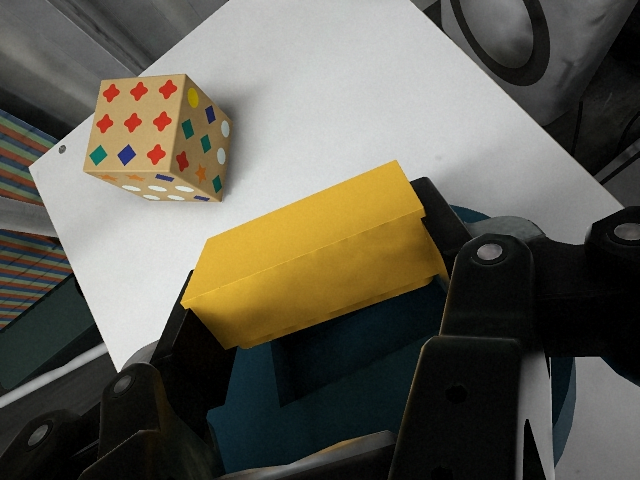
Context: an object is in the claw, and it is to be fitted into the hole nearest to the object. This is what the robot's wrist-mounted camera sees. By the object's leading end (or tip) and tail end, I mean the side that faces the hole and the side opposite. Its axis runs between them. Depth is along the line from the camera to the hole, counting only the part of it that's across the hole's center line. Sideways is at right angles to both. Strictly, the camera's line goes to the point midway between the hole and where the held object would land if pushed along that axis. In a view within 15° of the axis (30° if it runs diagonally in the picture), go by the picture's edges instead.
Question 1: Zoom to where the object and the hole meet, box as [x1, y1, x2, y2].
[210, 110, 580, 480]
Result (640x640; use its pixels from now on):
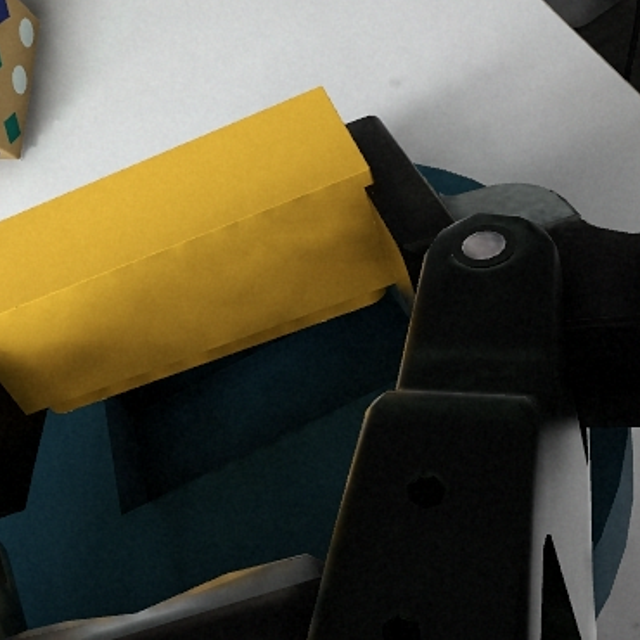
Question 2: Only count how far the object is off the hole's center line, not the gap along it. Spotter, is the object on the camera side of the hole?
Yes
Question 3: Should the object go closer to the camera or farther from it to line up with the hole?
Farther
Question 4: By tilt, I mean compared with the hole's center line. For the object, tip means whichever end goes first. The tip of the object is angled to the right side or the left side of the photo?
It is angled to the left side.
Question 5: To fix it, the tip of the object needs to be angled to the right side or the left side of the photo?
It needs to be angled to the right side.
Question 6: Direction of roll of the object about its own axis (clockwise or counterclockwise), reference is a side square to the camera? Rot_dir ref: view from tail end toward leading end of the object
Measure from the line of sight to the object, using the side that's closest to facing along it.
clockwise
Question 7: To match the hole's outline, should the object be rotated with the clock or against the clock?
against
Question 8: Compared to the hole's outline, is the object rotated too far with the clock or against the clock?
with
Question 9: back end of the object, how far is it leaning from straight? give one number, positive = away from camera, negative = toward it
+7°
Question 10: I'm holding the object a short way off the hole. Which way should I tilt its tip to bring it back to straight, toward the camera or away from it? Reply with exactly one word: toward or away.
away
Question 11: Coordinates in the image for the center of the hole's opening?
(254, 368)
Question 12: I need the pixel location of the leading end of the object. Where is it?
(208, 310)
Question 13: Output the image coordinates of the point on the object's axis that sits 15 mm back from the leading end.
(171, 244)
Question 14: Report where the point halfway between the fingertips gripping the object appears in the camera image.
(180, 225)
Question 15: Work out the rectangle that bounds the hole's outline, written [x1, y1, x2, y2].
[101, 243, 450, 515]
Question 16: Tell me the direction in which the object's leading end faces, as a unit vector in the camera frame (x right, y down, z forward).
[0.41, 0.78, 0.48]
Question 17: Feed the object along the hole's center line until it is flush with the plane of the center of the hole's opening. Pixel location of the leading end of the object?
(254, 379)
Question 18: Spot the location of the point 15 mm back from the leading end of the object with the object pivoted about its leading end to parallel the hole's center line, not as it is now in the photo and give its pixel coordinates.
(170, 252)
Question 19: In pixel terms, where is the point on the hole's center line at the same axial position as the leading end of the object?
(209, 299)
